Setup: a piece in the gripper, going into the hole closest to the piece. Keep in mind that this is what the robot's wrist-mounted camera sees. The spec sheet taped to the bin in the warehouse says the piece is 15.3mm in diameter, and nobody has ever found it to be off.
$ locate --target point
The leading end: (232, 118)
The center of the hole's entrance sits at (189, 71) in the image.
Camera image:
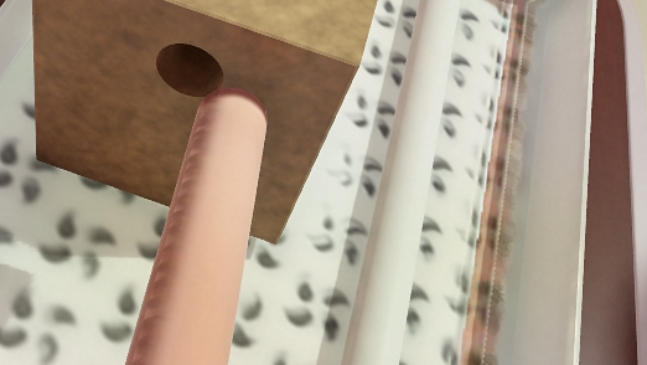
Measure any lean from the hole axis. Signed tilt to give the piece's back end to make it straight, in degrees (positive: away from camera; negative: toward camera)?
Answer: +15°

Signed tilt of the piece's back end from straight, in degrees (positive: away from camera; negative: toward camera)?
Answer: -15°

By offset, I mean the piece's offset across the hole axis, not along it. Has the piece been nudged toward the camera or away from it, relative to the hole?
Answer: Toward it

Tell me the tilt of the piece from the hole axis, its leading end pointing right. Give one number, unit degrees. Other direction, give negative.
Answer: -4

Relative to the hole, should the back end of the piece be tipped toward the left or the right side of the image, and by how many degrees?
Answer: Toward the left side, 4 degrees

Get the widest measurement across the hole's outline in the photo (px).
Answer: 72 px

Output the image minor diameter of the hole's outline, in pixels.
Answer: 48 px

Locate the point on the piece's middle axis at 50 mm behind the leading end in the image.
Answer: (194, 285)

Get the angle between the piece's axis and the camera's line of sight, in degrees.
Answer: 35°

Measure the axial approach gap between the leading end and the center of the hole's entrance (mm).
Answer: 13 mm

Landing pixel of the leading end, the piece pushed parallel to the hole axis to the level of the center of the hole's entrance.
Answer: (247, 78)

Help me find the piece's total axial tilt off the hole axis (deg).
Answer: 15°

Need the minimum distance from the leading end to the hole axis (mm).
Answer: 14 mm
